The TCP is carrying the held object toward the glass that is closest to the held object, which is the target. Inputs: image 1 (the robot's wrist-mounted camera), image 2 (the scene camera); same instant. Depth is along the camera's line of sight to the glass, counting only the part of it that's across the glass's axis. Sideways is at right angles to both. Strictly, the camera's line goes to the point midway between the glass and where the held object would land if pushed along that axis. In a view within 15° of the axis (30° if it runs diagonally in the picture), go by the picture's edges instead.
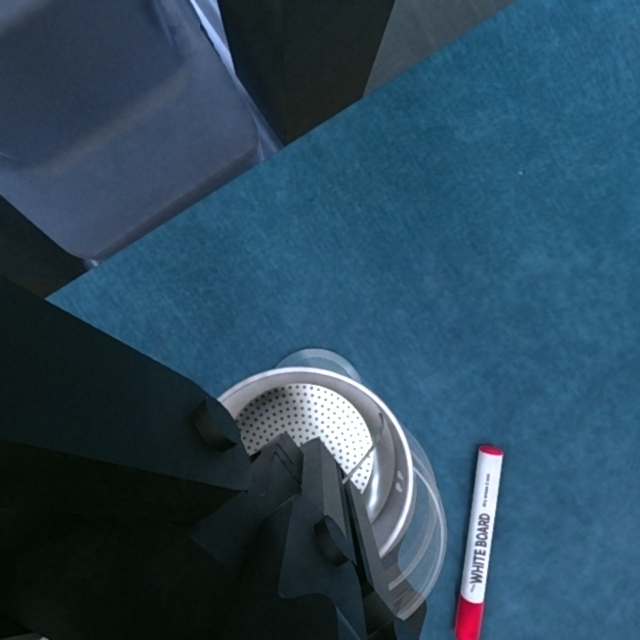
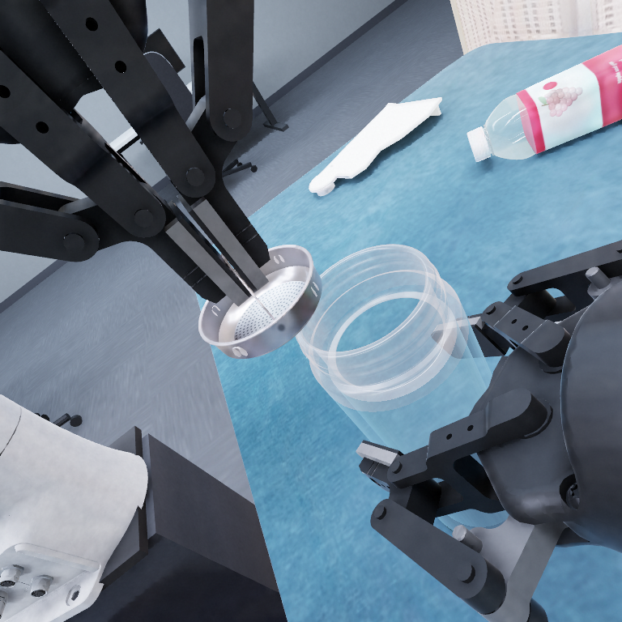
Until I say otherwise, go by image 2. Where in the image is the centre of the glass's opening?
(357, 295)
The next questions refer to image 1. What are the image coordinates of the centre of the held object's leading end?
(298, 457)
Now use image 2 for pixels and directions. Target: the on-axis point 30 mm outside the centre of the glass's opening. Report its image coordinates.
(322, 239)
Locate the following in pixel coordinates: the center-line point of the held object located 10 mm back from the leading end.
(260, 299)
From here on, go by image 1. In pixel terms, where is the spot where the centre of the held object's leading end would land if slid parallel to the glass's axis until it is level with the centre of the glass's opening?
(297, 440)
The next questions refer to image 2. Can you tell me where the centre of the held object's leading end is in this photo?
(274, 315)
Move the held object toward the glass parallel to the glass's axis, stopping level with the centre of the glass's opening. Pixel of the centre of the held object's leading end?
(291, 336)
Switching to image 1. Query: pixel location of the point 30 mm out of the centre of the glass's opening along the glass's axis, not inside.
(358, 618)
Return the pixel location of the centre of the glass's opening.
(342, 541)
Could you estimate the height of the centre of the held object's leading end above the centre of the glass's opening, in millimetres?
13.0
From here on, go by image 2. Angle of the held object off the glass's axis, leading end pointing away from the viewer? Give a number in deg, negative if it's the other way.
1
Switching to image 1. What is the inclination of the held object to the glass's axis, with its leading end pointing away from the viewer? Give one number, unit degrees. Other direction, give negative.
-1
